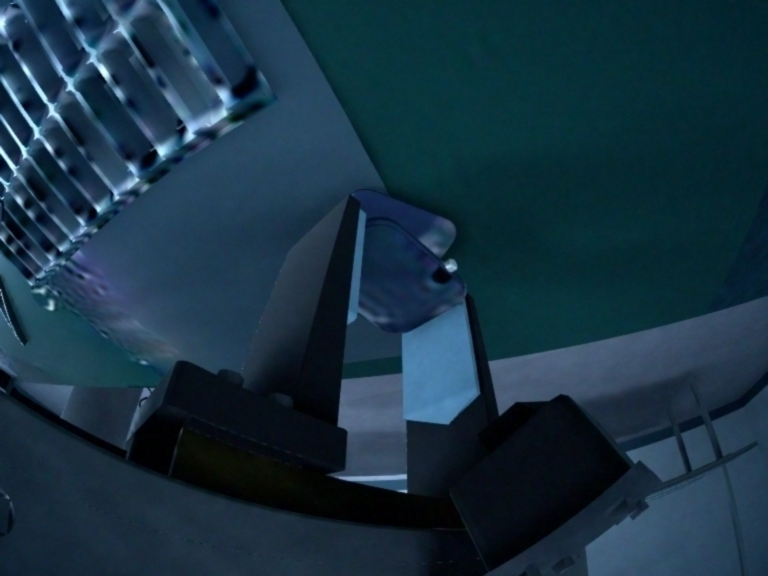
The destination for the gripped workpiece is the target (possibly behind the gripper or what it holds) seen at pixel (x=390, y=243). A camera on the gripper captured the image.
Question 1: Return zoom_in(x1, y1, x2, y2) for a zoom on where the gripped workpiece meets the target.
zoom_in(210, 30, 550, 370)
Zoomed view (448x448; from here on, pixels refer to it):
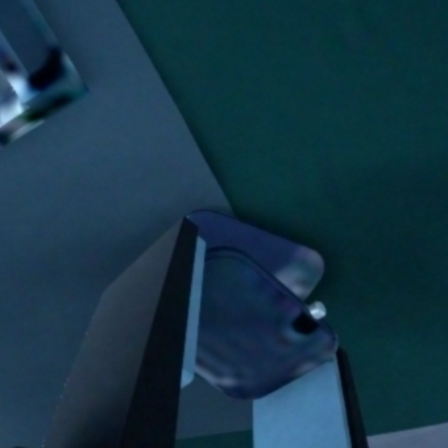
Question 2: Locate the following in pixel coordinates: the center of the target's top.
(237, 280)
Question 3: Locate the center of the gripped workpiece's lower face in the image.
(241, 321)
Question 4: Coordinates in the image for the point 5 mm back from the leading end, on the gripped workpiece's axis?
(241, 336)
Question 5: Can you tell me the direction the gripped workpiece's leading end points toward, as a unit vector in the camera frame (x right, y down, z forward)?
[0.02, -0.72, 0.69]
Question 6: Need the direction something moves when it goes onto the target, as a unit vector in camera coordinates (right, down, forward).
[0.01, -0.72, 0.69]
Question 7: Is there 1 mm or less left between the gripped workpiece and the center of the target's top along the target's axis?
No
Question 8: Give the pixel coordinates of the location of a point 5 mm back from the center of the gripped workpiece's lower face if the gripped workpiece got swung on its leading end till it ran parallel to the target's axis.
(241, 336)
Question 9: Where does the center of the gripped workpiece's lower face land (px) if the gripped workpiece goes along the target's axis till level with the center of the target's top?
(240, 255)
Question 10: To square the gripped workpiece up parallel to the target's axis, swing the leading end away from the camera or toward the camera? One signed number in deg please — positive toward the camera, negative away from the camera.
-0.2
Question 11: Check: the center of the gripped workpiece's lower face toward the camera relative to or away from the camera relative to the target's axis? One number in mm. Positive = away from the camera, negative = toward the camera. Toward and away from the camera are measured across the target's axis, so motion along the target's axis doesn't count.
-10
